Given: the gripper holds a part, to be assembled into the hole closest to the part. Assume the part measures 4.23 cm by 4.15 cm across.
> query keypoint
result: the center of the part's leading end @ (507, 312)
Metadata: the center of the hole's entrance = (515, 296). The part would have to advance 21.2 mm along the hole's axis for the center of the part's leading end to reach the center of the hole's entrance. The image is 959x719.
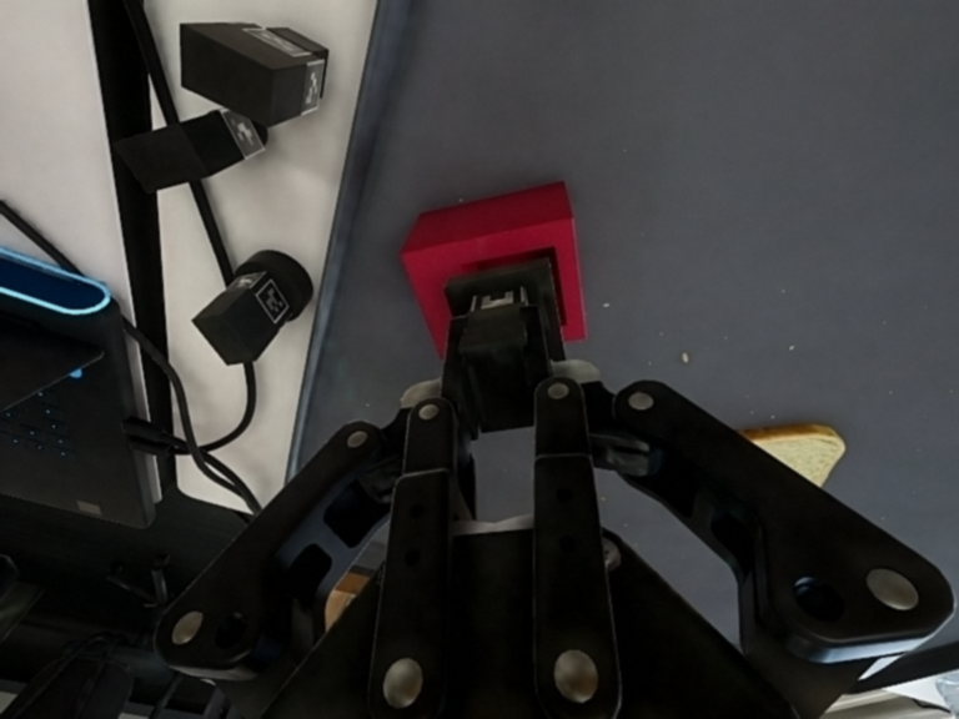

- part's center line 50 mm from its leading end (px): (504, 372)
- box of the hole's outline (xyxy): [460, 245, 567, 338]
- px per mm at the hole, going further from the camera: 1.8
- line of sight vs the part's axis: 23°
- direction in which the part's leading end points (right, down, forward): [0.08, -0.49, 0.87]
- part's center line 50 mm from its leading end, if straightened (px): (503, 392)
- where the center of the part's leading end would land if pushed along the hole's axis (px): (509, 288)
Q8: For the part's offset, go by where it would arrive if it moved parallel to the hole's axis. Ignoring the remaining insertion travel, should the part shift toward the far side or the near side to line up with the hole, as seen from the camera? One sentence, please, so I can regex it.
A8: It should shift toward the far side.
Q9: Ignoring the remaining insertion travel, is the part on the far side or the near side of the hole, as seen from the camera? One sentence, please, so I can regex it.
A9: It is on the near side.
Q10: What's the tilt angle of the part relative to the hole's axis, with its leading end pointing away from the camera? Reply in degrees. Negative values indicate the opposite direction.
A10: 10
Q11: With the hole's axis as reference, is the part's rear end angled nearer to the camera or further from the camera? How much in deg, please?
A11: nearer, 10°
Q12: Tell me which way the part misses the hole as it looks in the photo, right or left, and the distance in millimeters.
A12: Left, 3.3 millimeters
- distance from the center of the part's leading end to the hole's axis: 0.53 cm
